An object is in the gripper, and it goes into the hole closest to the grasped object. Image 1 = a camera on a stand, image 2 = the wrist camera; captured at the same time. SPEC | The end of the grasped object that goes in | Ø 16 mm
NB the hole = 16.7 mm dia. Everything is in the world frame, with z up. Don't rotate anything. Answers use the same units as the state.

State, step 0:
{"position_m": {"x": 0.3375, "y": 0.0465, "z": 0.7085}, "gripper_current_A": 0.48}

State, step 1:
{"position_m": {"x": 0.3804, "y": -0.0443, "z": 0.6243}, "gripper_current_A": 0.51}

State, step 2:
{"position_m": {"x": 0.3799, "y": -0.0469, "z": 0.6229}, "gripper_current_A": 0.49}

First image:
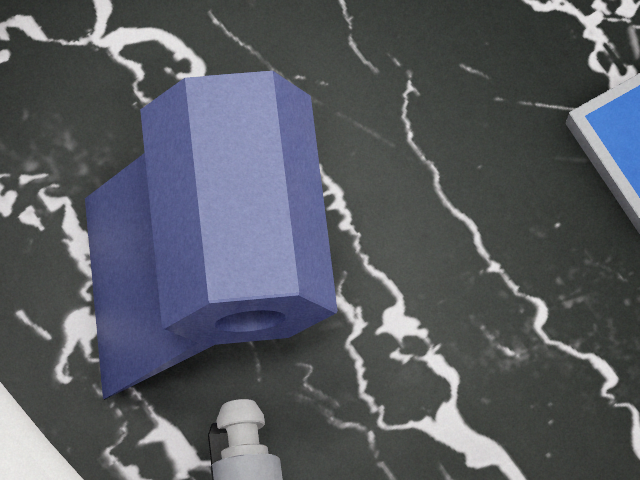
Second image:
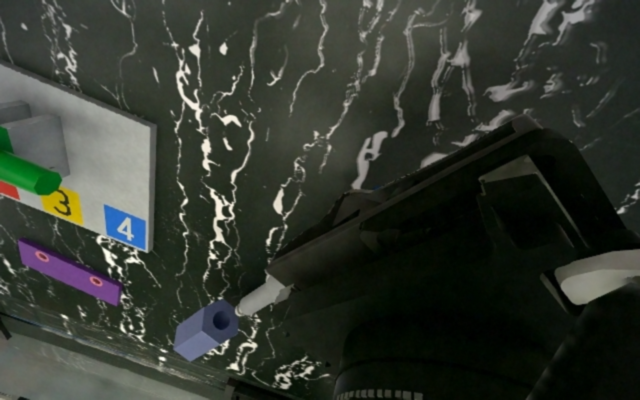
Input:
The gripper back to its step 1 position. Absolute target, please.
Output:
{"x": 0.3804, "y": -0.0443, "z": 0.6243}
